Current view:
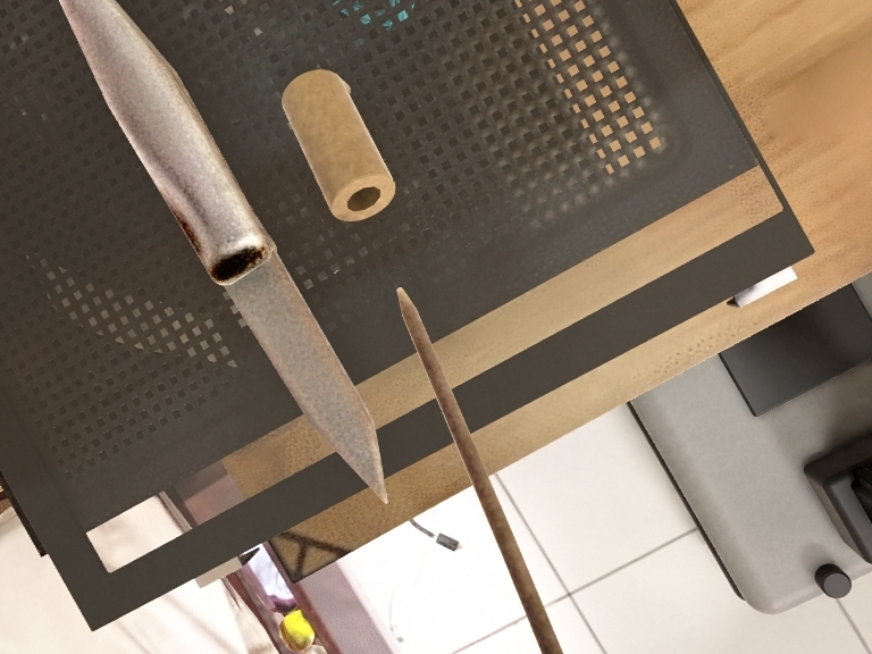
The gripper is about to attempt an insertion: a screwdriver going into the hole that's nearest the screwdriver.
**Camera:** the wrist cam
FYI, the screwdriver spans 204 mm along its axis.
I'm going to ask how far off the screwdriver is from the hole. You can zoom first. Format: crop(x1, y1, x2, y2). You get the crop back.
crop(230, 130, 480, 380)
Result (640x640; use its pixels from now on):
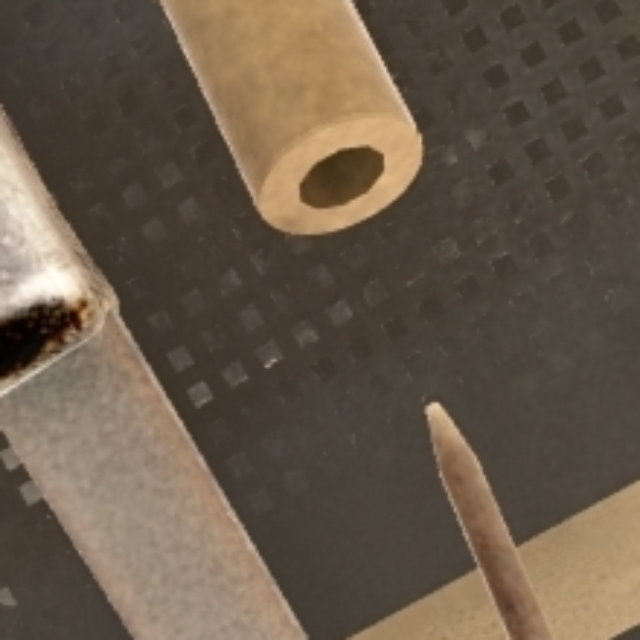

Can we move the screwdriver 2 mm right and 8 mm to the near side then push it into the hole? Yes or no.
No. Tilt the screwdriver's rear end 3 deg right and 9 deg to the far side, pivoting on its leading end. Then make that move, and push it straight in.

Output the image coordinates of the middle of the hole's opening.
(342, 178)

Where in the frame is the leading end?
(433, 407)

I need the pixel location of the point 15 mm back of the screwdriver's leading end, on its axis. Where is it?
(480, 519)

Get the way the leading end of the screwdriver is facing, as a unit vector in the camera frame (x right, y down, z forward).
[-0.34, -0.79, 0.51]

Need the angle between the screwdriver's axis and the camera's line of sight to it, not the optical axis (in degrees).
55

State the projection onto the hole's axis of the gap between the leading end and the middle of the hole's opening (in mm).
26

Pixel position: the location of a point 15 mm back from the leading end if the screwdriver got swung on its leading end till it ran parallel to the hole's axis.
(490, 526)

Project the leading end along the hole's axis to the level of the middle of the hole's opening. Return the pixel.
(342, 220)

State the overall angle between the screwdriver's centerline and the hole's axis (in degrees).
9
